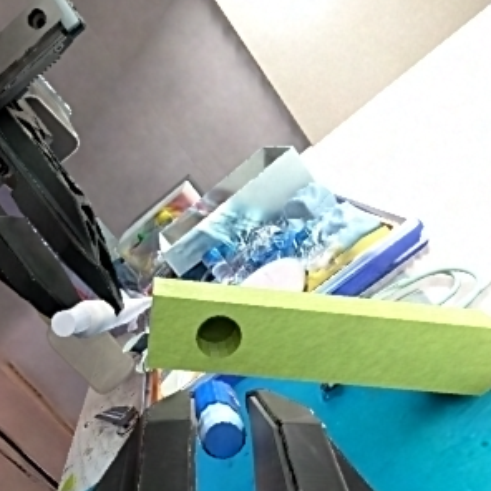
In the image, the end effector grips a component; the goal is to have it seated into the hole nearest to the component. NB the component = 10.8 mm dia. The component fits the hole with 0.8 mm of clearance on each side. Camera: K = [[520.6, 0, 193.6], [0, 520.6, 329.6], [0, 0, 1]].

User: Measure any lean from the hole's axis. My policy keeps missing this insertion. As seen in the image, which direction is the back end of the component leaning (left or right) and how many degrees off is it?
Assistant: Right, 2.3 degrees
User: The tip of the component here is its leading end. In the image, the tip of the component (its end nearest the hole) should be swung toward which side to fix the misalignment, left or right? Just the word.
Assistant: right
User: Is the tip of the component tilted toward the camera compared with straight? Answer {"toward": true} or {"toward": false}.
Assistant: {"toward": false}
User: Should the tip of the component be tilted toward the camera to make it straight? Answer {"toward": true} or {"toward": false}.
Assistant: {"toward": true}
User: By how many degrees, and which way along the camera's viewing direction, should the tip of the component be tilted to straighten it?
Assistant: 6.9° toward the camera
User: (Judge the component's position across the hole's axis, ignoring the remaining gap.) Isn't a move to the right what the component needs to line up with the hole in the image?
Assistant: Yes
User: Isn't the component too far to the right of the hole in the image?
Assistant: No
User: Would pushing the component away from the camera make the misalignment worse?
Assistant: Yes
